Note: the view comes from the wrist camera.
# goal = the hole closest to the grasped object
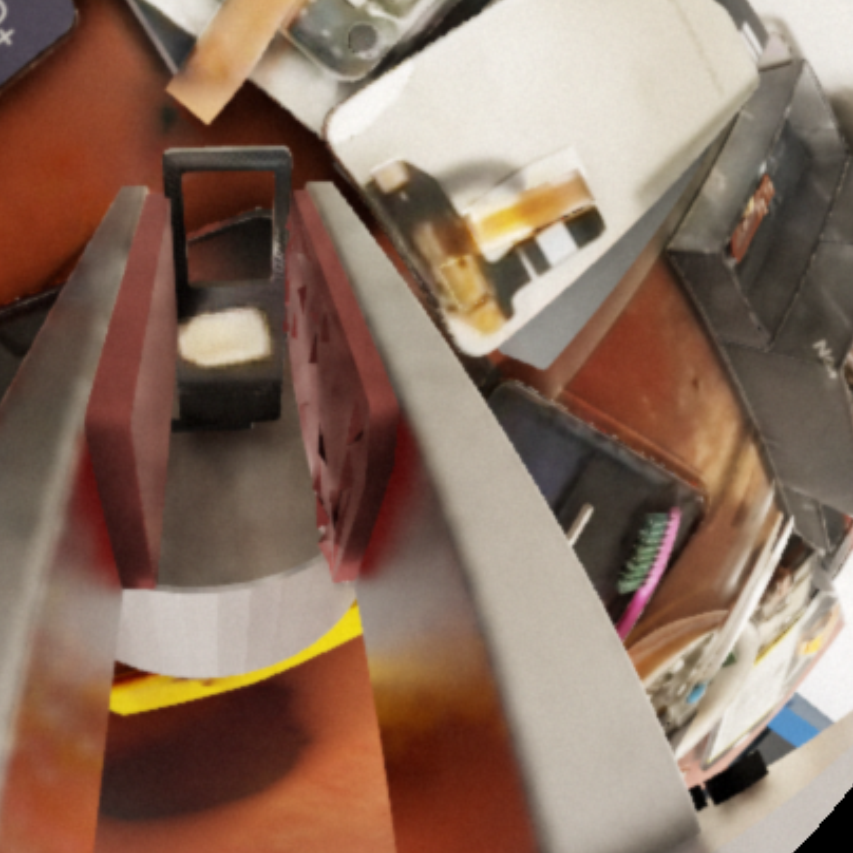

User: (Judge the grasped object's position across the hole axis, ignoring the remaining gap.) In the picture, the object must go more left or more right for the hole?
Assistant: More left
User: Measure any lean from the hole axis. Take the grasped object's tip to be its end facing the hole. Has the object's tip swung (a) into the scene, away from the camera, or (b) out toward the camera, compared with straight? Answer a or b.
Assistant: a
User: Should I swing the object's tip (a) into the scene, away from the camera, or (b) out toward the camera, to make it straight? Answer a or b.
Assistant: b
